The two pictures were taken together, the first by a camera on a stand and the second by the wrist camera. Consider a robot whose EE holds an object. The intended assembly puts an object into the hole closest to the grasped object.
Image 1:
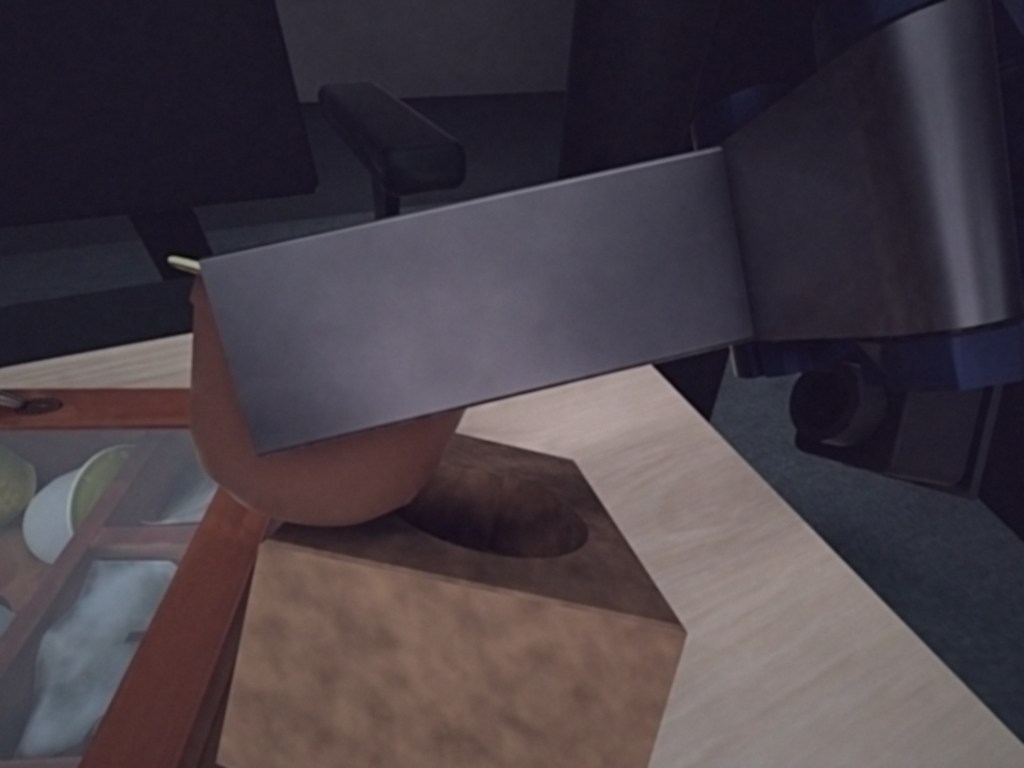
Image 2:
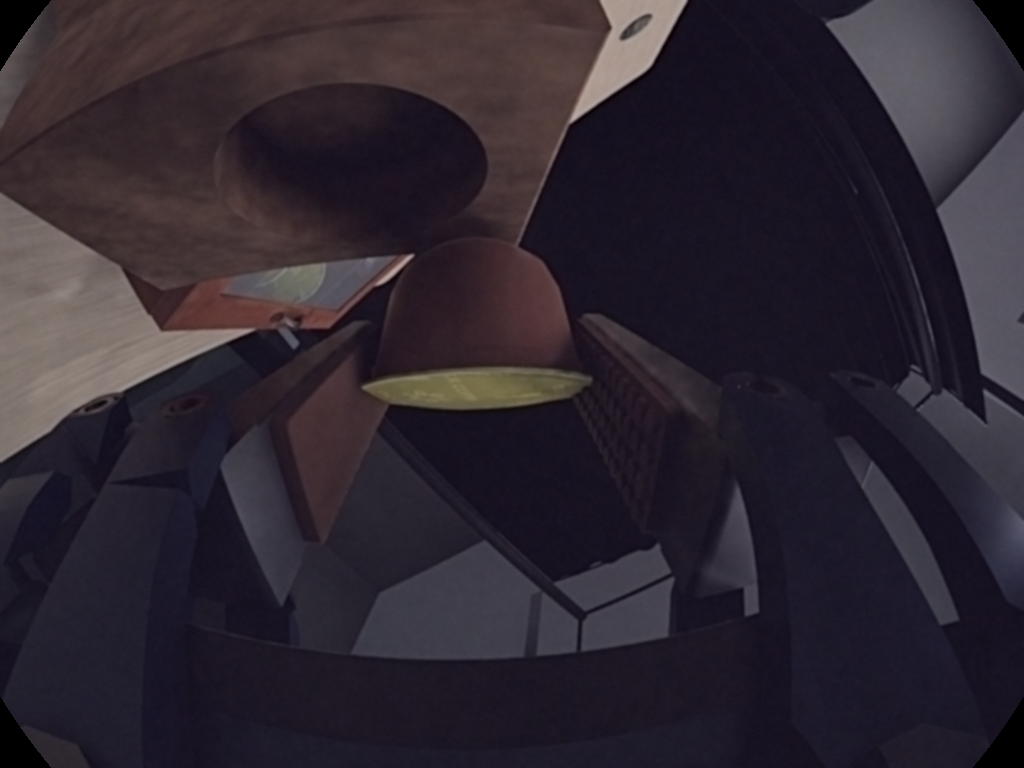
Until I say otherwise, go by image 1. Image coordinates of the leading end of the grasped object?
(307, 503)
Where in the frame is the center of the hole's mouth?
(486, 503)
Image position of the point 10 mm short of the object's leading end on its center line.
(322, 449)
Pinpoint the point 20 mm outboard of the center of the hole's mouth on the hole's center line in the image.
(506, 420)
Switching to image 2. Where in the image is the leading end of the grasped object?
(474, 255)
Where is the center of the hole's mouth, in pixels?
(349, 183)
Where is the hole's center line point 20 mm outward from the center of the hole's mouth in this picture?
(344, 288)
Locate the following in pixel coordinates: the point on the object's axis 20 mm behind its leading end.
(476, 333)
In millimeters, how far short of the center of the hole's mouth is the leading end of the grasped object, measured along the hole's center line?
2.0 mm
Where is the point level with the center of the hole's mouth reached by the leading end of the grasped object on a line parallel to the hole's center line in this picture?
(474, 248)
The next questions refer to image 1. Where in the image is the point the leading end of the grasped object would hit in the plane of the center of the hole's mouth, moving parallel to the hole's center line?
(305, 514)
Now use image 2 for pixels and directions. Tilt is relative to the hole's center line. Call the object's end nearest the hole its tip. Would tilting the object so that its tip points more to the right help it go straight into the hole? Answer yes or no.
no
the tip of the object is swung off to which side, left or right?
right
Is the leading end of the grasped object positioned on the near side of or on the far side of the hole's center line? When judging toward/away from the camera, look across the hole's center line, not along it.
far side
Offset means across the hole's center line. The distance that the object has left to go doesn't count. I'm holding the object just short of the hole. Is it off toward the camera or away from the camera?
It's off away from the camera.
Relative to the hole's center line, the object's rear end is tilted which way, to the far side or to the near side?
near side
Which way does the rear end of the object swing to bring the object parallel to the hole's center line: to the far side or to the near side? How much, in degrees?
3 degrees to the far side
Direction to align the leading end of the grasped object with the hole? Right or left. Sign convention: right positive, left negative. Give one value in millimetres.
-25.5
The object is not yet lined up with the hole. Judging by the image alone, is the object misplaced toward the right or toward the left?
Toward the right
